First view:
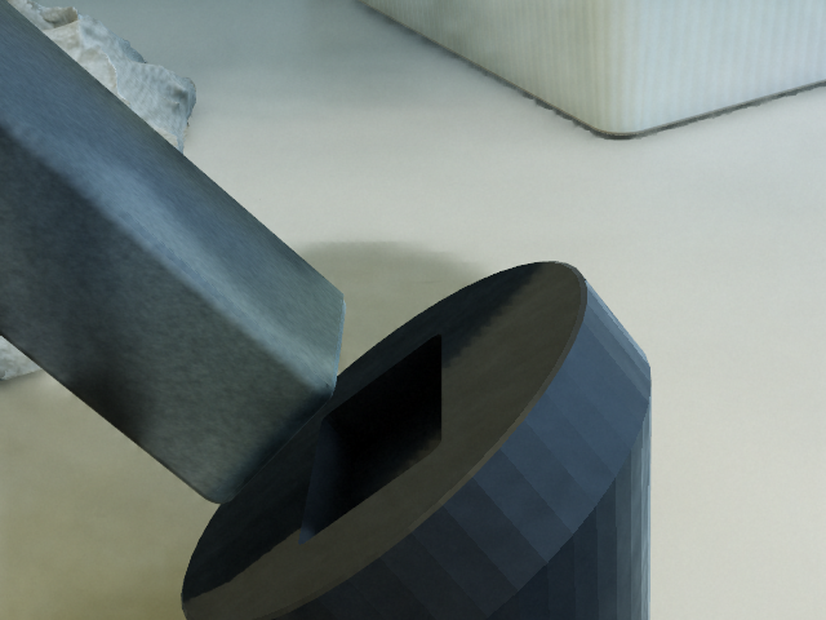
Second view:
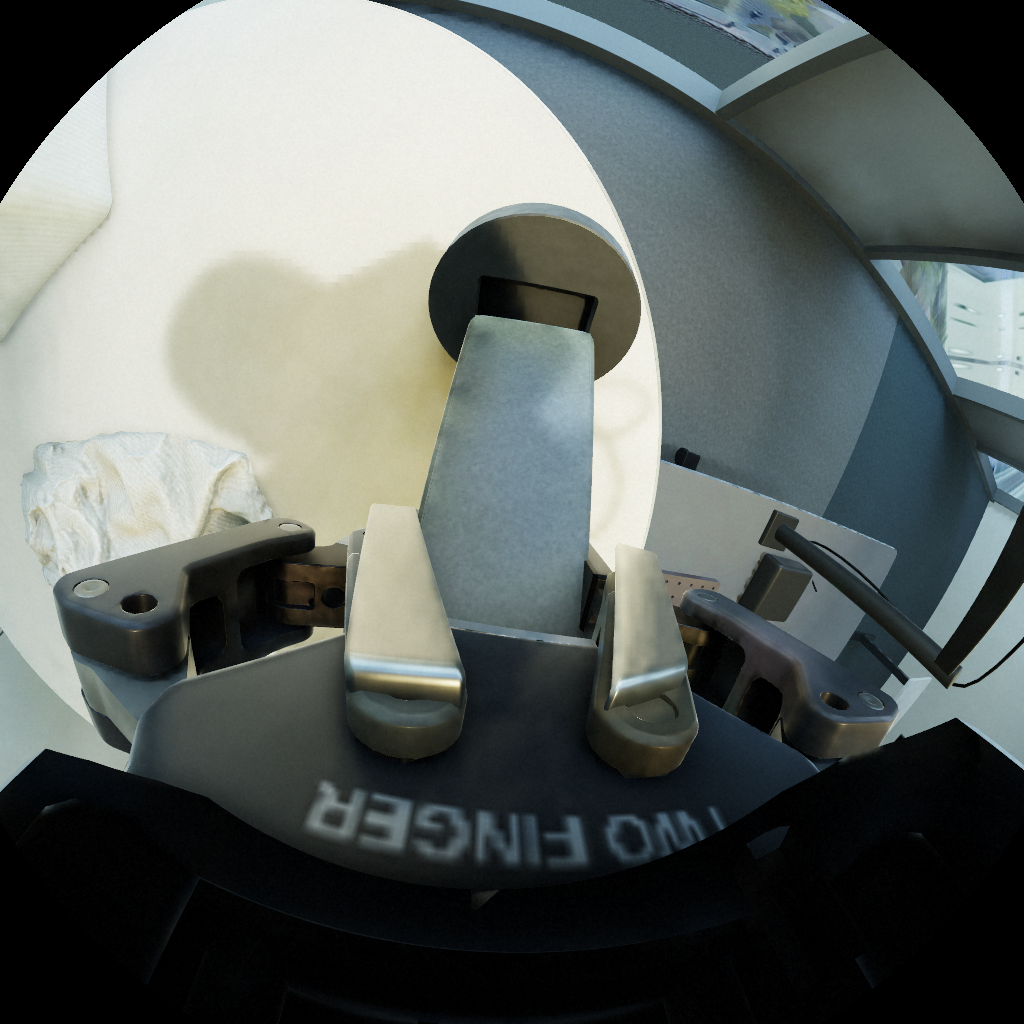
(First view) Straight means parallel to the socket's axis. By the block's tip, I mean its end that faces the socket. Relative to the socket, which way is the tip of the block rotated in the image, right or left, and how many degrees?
Right, 8 degrees
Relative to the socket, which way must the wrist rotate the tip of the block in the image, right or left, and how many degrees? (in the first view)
Left, 8 degrees
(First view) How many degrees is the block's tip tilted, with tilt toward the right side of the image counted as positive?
8°
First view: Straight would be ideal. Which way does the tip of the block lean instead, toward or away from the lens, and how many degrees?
Toward the lens, 3°
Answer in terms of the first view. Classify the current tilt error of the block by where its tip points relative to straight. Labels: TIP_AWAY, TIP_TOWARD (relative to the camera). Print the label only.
TIP_TOWARD
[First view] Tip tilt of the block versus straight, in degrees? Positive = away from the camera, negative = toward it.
-3°
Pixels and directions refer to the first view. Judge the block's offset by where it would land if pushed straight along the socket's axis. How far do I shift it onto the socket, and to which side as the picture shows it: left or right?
7.6 mm to the right
